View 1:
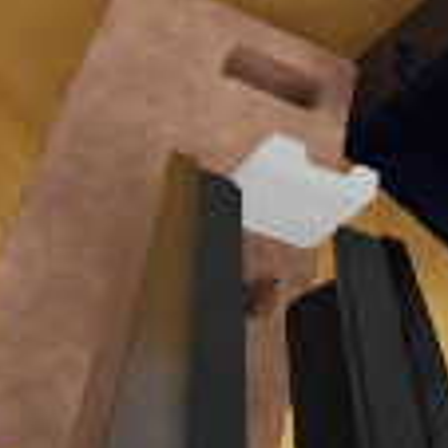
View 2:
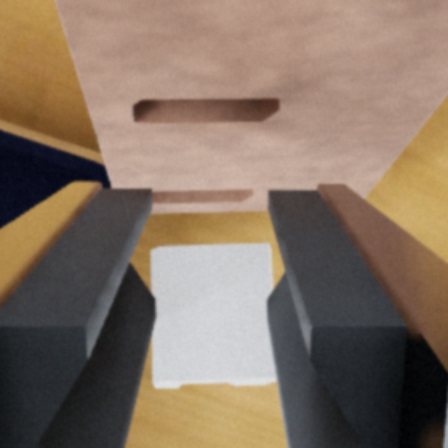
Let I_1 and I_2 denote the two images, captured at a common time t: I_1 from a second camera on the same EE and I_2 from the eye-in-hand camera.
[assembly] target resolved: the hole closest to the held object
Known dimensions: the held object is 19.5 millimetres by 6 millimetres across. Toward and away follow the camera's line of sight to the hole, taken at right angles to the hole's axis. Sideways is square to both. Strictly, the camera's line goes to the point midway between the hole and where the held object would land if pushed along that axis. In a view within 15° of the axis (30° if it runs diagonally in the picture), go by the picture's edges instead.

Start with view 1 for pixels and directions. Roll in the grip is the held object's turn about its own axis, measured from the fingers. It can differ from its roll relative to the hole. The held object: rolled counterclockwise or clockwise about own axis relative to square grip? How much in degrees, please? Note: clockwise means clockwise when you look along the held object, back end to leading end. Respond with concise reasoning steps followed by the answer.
Across its leading end, its midline runs from (212, 199) to (317, 236)
Square in the fingers, that would run from (212, 198) to (317, 237)
So it's rolled about 2° counterclockwise
=> Counterclockwise, 2°
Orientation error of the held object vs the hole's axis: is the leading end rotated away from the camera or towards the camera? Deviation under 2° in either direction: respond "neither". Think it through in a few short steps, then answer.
Leading end at (265, 218)
20 mm back along its center line: (313, 172)
If it were straight, that would be at (315, 155)
The difference has a component of 13.3 px towards the camera
At about 4.86 px/mm, that's 13.3 / 4.86 = 2.7 mm
Its back end leans asin(2.7 / 20) = 8° that way, so its leading end points away from the camera
=> Away
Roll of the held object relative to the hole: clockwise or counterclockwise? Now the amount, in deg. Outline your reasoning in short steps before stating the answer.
Across its leading end, its midline runs from (212, 199) to (317, 236)
Matched to the hole, that would run from (213, 196) to (317, 239)
So it's rolled about 4° counterclockwise
=> Counterclockwise, 4°
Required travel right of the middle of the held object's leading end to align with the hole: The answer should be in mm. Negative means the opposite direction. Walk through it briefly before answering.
Leading end at (265, 218), hole at (217, 277)
Gap along the axis ≈ 23.3 mm
Pushed straight in, it lands at (218, 277)
Its miss has a component of 0.7 px right
Scale that way ≈ 5.35 px/mm
Offset = 0.7 / 5.35 = 0.1 mm
=> -0.1
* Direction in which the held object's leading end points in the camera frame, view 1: [-0.37, 0.45, 0.81]
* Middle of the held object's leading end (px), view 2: (211, 251)
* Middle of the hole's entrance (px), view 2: (206, 111)
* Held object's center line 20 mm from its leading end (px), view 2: (215, 370)
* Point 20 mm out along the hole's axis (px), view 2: (212, 231)
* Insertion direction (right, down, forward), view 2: [-0.05, -1.00, 0.06]
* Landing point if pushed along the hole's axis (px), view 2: (205, 111)
